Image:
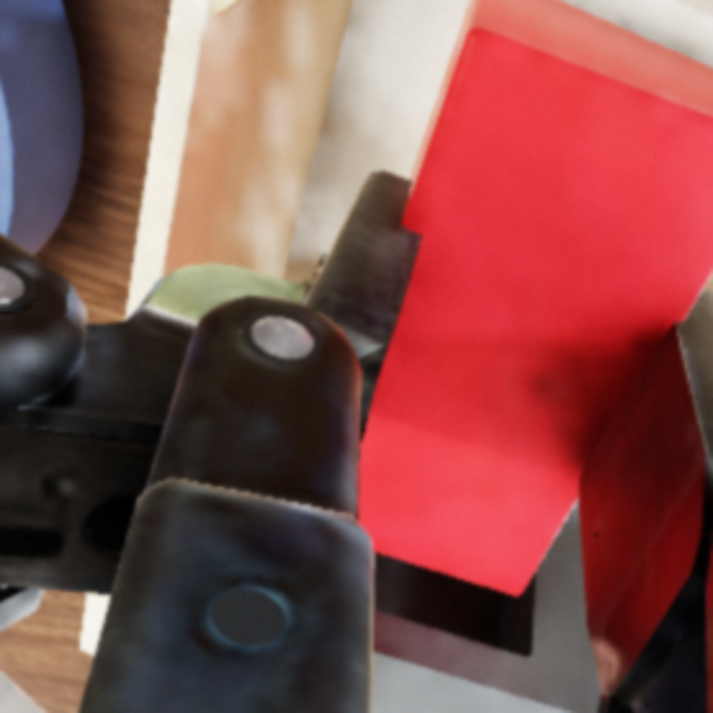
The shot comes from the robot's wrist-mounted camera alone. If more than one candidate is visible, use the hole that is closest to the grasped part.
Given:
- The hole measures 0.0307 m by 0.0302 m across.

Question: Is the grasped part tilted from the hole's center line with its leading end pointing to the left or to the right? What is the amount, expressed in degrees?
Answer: 0.9° left
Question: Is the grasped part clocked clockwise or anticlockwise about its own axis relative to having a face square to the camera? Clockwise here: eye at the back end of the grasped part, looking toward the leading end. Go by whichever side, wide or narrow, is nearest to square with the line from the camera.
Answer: anticlockwise
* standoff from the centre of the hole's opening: 4 mm
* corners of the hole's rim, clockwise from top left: [337, 435], [539, 502], [532, 659], [291, 584]
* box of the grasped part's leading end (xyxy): [296, 397, 525, 601]
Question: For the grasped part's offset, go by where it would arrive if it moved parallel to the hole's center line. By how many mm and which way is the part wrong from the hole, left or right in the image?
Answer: 3 mm left
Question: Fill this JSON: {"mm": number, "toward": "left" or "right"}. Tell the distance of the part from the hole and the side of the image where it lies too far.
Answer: {"mm": 3, "toward": "left"}
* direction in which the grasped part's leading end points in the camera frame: [-0.30, 0.68, 0.66]
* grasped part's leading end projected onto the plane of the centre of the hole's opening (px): [413, 512]
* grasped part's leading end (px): [421, 492]
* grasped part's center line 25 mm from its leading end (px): [490, 338]
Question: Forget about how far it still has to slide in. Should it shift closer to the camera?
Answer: Yes
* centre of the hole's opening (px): [427, 539]
